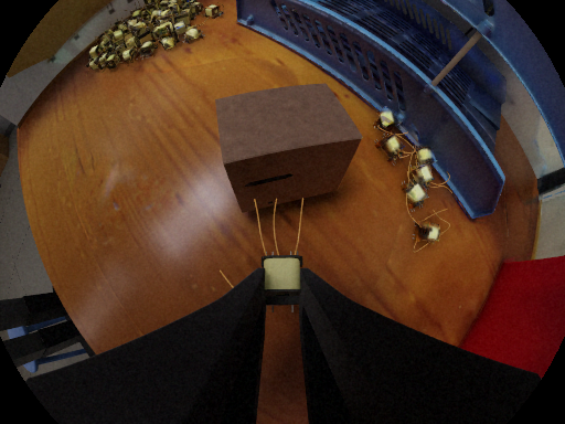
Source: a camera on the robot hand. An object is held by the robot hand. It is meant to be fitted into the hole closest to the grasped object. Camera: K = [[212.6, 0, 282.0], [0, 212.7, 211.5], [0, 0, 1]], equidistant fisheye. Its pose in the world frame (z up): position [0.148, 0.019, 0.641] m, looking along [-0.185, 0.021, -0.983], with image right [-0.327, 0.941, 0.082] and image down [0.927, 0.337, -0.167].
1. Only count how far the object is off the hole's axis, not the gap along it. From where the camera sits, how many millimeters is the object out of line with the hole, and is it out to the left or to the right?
2 mm, to the right

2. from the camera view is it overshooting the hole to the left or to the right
to the right

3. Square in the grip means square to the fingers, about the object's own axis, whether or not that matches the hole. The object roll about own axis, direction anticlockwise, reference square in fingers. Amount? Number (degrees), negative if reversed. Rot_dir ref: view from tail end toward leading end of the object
+2

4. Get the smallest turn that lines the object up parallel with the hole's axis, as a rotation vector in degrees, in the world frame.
[-8, 5, 14]

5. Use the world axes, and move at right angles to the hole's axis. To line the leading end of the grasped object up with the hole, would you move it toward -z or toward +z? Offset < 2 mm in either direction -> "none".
none

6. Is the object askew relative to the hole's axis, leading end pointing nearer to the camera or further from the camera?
further

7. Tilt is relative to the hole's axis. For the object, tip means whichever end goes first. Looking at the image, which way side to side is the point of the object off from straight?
Right

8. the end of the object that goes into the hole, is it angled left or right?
right

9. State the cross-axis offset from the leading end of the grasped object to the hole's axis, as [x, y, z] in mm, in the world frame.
[1.1, -1.6, 0.0]

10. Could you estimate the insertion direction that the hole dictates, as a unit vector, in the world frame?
[-0.81, -0.54, -0.24]

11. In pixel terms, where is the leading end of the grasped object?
(278, 198)

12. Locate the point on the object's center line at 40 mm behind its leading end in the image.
(279, 287)

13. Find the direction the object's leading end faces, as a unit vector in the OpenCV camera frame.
[-0.01, -0.85, 0.52]

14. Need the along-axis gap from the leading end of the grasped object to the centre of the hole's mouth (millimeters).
11 mm

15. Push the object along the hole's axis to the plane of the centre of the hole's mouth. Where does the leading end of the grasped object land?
(273, 179)

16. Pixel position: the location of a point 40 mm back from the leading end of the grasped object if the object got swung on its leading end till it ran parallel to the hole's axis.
(304, 285)
